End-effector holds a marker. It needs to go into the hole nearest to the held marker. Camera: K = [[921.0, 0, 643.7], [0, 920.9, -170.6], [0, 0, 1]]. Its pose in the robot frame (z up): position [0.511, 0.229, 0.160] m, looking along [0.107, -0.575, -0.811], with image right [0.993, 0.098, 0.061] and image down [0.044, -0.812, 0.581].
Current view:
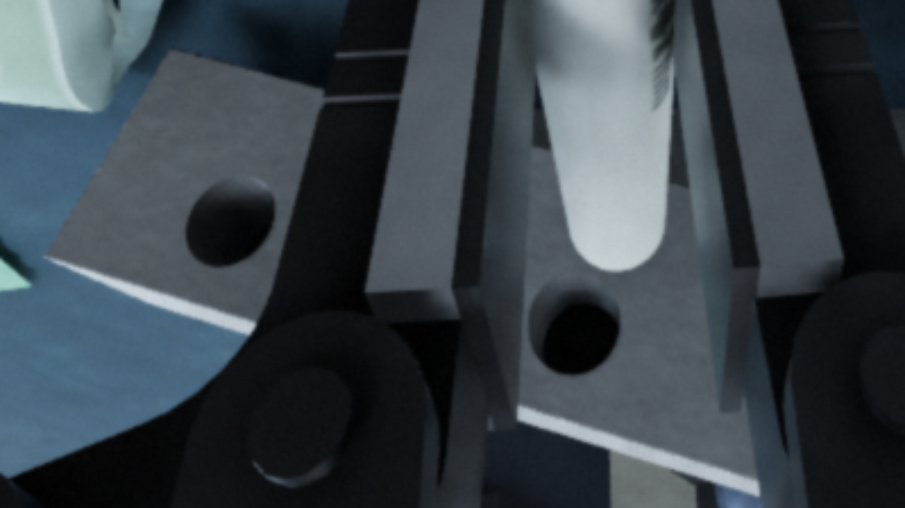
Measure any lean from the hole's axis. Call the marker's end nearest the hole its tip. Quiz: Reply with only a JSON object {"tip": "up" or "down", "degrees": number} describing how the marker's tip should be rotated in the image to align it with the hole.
{"tip": "up", "degrees": 3}
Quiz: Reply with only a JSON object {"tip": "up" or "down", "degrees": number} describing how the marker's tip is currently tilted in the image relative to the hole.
{"tip": "down", "degrees": 3}
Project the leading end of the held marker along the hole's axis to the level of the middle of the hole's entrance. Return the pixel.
[621, 268]
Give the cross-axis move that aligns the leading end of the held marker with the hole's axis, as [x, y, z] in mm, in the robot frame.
[-8.7, -3.6, 7.9]
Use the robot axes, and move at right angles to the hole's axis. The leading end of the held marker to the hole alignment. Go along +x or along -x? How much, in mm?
8.7 mm -x
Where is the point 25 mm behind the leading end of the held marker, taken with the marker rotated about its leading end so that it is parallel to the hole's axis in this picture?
[612, 172]
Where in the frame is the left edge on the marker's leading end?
[568, 220]
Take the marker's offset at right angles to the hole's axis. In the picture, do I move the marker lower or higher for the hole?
Move it lower in the picture.
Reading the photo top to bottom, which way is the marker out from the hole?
Toward the top
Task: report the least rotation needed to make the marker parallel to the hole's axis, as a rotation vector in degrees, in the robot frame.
[3, 0, 0]
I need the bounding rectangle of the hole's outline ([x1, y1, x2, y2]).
[528, 271, 620, 375]
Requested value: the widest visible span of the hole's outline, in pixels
104
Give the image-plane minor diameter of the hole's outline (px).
92
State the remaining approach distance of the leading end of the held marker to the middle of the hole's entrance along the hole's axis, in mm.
Unclear from nearly end-on: roughly 21 to 41 mm. A look from the side would help.
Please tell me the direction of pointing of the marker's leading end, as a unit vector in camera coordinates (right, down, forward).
[0.00, 0.64, 0.77]
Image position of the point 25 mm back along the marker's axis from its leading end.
[613, 163]
